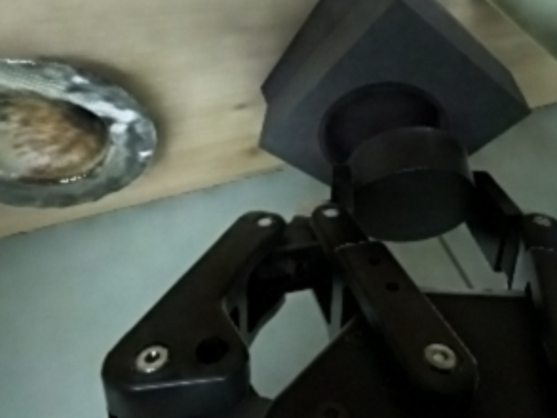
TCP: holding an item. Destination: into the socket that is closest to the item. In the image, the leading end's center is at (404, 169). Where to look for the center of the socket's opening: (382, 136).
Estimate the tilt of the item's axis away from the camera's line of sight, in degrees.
51.5°
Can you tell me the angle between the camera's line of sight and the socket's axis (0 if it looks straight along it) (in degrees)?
41.3°
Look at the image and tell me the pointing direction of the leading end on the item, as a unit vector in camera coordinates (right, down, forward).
[-0.03, -0.73, 0.68]
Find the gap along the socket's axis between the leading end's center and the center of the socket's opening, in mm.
18.3 mm
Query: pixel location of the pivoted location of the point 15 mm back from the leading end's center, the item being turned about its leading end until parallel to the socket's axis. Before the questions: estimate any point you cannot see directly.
(408, 197)
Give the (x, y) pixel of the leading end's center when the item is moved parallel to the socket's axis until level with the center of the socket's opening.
(400, 139)
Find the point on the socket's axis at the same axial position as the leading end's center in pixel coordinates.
(385, 166)
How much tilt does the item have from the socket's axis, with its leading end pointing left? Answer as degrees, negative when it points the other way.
1.6
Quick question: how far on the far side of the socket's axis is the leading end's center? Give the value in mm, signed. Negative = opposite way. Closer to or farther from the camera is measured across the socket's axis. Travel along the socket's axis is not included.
3.0
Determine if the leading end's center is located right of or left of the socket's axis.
right
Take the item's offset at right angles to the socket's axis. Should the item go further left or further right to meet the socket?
left
